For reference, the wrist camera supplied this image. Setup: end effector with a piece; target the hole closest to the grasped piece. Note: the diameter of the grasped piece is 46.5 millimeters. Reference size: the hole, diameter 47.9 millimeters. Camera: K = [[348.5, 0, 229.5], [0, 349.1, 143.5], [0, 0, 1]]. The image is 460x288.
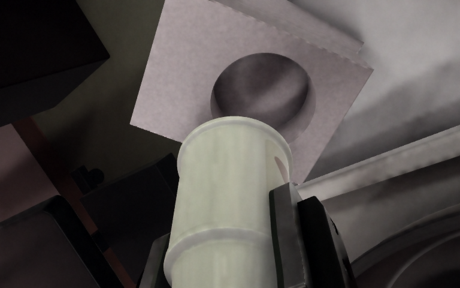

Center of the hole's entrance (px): x=262, y=105
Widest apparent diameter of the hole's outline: 106 px
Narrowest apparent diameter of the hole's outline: 97 px
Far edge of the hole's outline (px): x=263, y=150
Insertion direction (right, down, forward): [0.03, -0.49, 0.87]
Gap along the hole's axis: 28.0 mm
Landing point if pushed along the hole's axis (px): x=236, y=133
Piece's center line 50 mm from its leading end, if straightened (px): x=231, y=262
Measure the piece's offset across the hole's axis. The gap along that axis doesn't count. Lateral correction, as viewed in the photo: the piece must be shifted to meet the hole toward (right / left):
Right
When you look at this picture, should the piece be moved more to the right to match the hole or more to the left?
right
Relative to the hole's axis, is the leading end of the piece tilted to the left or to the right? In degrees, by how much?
0 degrees
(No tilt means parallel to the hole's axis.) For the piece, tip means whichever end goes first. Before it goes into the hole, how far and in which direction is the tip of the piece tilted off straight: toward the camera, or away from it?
4° toward the camera
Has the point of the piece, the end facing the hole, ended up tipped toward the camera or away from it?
Toward the camera
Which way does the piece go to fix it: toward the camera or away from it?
Toward the camera, 13.9 mm.
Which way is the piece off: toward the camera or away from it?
Away from the camera, 13.9 mm.
